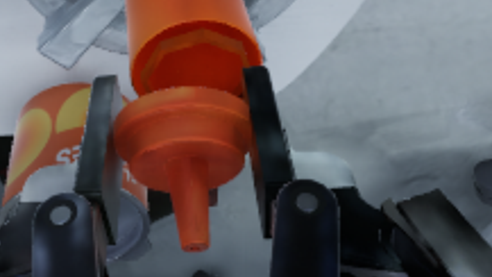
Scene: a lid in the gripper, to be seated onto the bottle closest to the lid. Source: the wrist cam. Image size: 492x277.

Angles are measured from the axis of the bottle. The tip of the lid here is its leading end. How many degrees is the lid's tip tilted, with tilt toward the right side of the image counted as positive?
4°
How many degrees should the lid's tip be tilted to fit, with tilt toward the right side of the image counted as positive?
-4°
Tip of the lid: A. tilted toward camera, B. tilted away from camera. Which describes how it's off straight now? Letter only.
A
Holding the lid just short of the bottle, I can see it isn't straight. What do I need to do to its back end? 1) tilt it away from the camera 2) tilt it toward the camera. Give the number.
2
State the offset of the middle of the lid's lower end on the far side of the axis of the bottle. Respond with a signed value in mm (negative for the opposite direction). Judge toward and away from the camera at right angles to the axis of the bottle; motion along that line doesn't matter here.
5.1
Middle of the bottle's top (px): [198, 82]
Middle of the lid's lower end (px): [183, 124]
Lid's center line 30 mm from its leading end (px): [191, 247]
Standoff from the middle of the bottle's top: 8.7 mm
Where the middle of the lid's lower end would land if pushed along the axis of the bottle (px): [180, 99]
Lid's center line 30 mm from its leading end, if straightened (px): [198, 232]
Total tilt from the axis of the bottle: 14°
